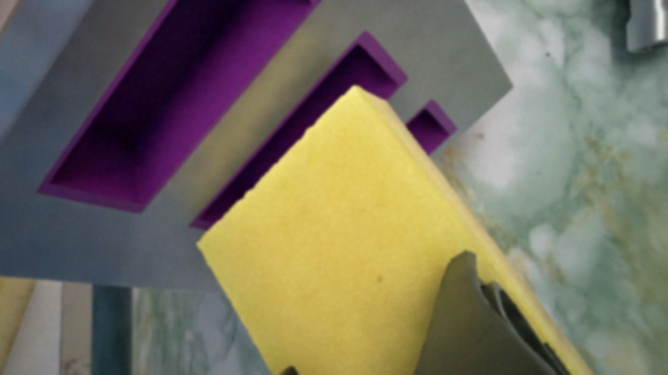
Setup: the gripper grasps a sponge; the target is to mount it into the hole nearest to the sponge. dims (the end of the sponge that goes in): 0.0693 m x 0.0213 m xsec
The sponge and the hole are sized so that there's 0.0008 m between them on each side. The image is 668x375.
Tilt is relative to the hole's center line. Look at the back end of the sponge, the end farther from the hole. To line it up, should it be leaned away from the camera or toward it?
Toward it
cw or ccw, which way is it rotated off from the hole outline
ccw
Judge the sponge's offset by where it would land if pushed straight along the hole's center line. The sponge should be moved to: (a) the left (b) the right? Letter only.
b
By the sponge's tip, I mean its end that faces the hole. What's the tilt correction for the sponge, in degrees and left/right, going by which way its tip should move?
5° right
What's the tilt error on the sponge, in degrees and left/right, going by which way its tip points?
5° left
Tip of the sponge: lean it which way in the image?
Right
